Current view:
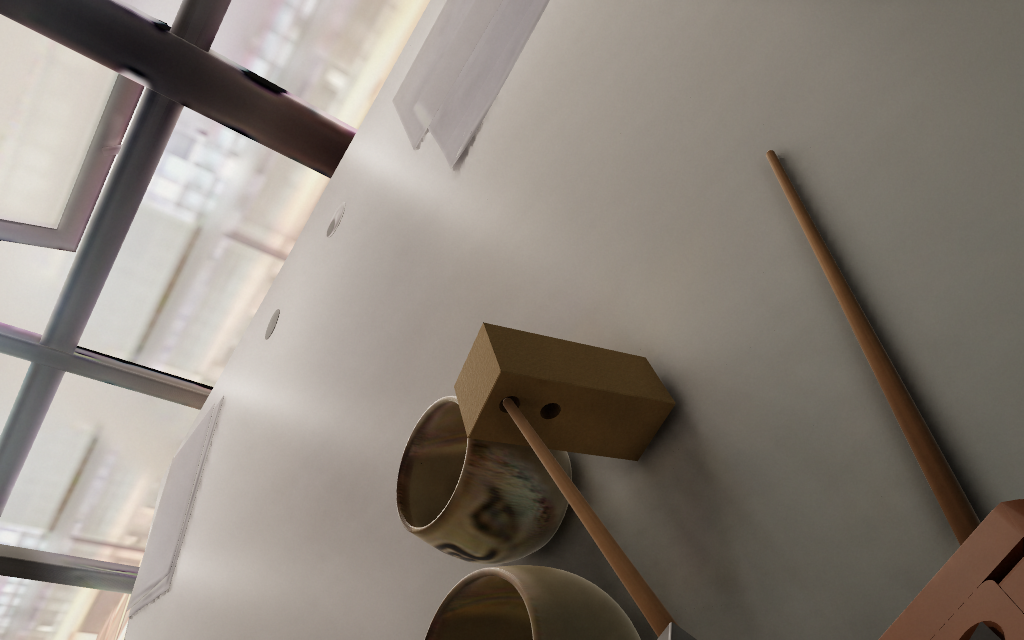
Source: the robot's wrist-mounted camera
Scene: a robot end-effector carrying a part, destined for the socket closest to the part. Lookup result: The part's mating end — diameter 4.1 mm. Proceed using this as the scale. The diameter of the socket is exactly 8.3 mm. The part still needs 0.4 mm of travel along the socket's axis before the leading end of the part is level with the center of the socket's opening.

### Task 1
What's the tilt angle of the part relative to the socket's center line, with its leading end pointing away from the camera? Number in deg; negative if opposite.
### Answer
3.5

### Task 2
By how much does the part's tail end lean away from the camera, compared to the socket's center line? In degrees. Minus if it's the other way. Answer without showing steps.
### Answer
-3.5

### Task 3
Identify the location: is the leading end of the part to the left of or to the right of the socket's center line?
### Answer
Left

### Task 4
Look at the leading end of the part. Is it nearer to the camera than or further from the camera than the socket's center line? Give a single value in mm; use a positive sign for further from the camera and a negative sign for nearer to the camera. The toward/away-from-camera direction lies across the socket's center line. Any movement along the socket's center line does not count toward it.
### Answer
-3.2

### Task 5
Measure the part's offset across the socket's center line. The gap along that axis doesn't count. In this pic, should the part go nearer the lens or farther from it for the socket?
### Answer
Farther
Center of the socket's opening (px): (509, 404)
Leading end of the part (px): (505, 400)
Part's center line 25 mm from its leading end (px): (533, 439)
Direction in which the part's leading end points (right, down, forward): [-0.39, -0.44, 0.81]
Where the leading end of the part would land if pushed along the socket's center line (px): (505, 399)
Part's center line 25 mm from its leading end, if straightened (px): (522, 447)
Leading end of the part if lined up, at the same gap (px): (510, 405)
